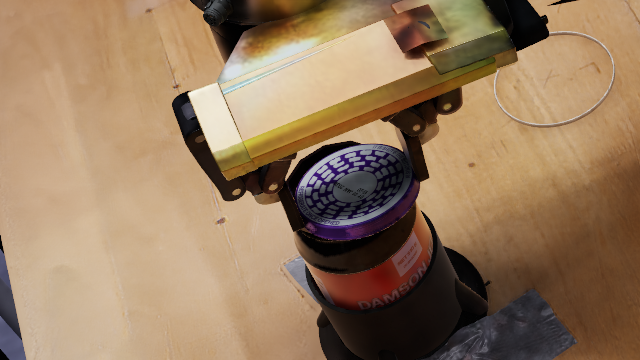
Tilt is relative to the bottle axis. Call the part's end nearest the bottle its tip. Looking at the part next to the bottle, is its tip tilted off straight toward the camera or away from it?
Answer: Its tip is tilted off toward the camera.

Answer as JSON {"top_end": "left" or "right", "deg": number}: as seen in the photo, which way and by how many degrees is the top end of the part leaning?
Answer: {"top_end": "right", "deg": 5}

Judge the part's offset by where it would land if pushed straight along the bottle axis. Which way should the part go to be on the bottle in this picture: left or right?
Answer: left

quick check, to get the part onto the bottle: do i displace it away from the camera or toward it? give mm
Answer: away from the camera, 25.1 mm

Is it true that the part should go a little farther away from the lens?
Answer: Yes
